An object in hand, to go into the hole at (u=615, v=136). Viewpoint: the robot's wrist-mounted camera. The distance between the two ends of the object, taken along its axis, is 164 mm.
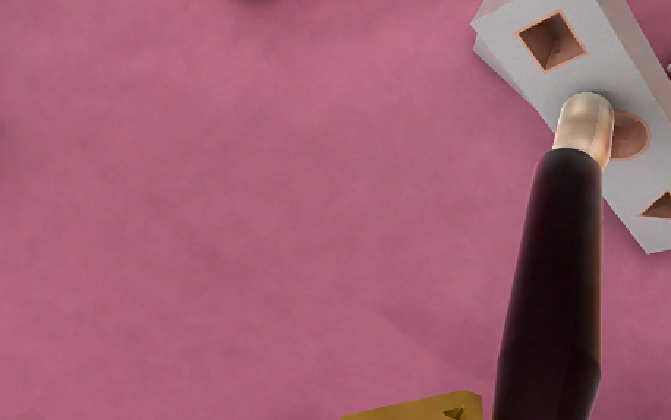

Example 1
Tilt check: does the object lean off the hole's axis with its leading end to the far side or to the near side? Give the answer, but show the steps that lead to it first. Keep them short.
Leading end at (587, 115)
50 mm back along its center line: (582, 181)
If it were straight, that would be at (568, 201)
The difference has a component of 19.3 px to the near side
At about 1.87 px/mm, that's 19.3 / 1.87 = 10.3 mm
Its back end leans asin(10.3 / 50) = 12° that way, so its leading end points to the far side
So: Far side

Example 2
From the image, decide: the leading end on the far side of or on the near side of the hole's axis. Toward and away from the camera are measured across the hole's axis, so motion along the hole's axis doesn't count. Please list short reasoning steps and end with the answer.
Leading end at (587, 115), hole at (615, 136)
Gap along the axis ≈ 4.9 mm
Pushed straight in, it lands at (588, 108)
Its miss has a component of 23.5 px to the near side
Scale that way ≈ 1.71 px/mm
Offset = 23.5 / 1.71 = 13.7 mm
So: Near side

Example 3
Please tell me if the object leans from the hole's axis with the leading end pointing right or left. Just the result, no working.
Left
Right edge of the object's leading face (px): (613, 118)
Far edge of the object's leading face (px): (583, 138)
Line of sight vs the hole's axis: 41 degrees
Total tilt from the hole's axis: 13 degrees
